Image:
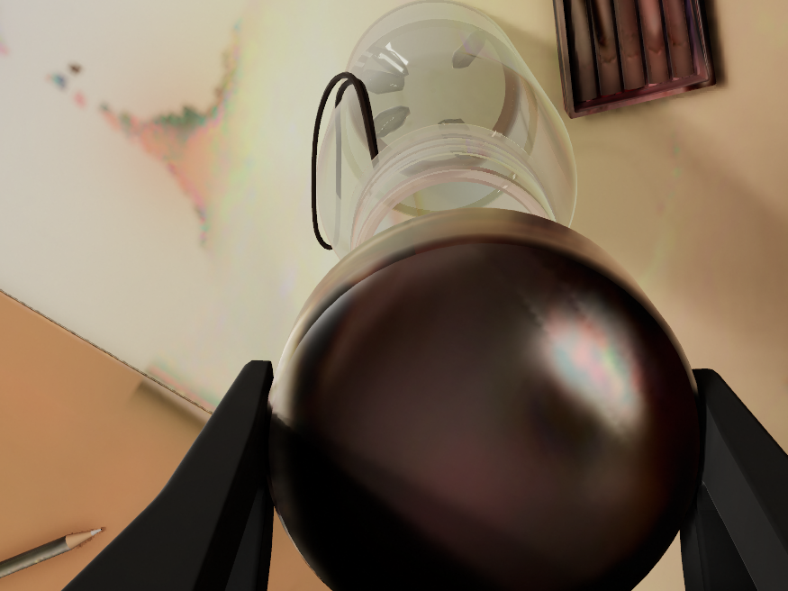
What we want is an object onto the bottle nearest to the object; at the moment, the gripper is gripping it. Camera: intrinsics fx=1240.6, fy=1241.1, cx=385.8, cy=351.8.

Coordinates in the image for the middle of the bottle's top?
(458, 274)

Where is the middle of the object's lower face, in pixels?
(475, 401)

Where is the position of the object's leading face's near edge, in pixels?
(449, 208)

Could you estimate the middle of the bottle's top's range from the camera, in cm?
27.3 cm

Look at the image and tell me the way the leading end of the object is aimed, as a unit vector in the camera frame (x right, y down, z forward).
[0.02, -0.28, 0.96]

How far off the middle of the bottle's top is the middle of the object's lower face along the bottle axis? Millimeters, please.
104.4 mm

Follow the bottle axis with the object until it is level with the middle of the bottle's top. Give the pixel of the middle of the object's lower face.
(449, 211)

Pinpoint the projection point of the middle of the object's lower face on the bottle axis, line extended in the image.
(488, 493)

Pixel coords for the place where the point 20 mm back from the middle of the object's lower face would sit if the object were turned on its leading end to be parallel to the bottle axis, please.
(484, 466)

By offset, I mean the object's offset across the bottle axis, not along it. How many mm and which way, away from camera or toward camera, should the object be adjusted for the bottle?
14.2 mm away from the camera.

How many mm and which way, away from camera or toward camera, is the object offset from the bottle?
14.2 mm toward the camera.

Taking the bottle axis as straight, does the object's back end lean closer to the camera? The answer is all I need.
yes

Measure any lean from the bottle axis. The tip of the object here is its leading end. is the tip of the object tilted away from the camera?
yes
